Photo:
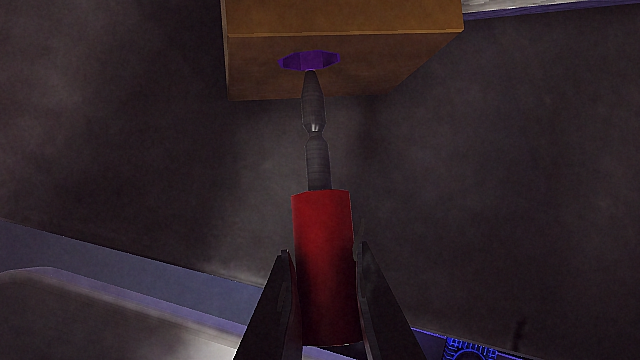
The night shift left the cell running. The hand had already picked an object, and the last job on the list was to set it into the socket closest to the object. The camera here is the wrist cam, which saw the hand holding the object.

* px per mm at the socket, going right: 3.7
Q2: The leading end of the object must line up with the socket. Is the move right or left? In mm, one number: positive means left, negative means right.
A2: 0.0
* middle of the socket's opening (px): (309, 61)
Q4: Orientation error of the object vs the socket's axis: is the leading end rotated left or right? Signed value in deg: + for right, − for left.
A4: 0
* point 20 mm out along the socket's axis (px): (315, 133)
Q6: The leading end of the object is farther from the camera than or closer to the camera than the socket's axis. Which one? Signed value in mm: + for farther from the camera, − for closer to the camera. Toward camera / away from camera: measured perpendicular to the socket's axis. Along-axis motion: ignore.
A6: -7.9
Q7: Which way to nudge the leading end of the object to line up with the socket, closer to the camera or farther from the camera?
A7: farther
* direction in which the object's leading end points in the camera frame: [-0.08, -0.98, 0.20]
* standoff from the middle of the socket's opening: 5.3 mm
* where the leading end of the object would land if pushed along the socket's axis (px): (308, 51)
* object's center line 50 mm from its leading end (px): (326, 268)
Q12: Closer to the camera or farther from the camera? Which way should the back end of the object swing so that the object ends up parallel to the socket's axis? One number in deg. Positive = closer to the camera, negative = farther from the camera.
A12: -7
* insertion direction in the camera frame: [-0.09, -0.99, 0.07]
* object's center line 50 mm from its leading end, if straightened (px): (327, 267)
